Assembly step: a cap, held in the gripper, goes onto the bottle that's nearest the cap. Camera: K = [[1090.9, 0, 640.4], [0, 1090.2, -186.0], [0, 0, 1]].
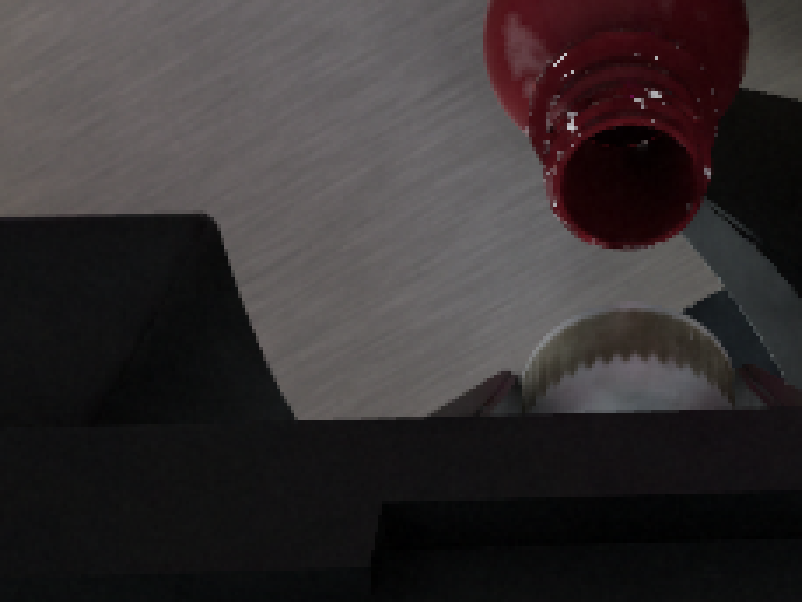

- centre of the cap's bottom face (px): (628, 395)
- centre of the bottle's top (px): (629, 185)
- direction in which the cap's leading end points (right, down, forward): [-0.04, -0.23, 0.97]

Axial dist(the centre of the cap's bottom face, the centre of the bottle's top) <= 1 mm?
no
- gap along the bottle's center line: 25 mm
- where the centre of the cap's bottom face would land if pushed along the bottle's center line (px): (620, 272)
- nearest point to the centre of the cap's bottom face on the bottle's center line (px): (639, 297)

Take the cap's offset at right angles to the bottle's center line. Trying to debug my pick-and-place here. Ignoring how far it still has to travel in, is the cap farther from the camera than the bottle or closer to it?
Farther

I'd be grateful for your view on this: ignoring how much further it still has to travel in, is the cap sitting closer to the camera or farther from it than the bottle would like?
farther
